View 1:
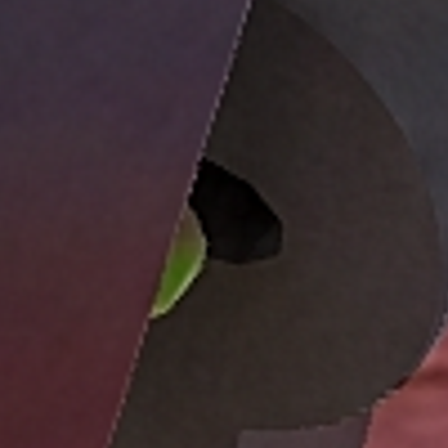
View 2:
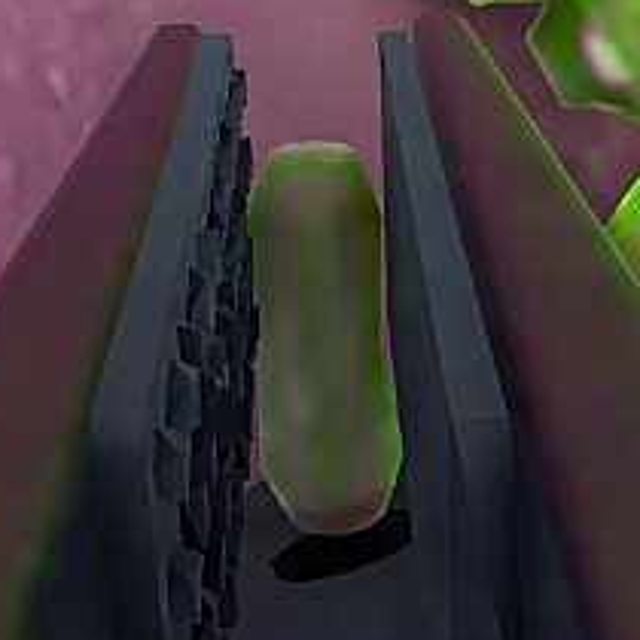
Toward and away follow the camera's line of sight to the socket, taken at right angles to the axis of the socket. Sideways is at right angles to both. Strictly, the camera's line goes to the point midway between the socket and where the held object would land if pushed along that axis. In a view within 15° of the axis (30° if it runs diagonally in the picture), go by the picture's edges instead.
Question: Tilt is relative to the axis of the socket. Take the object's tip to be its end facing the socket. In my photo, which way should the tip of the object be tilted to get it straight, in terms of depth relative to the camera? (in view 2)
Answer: Toward the camera
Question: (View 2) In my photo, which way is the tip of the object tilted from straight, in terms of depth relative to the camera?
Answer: Away from the camera
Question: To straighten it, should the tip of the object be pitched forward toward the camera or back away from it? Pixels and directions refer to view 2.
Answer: The tip should be pitched forward toward the camera.
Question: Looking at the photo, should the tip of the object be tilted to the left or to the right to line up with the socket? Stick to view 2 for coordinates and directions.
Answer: To the right.
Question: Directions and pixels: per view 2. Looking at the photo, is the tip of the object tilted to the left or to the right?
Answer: To the left.
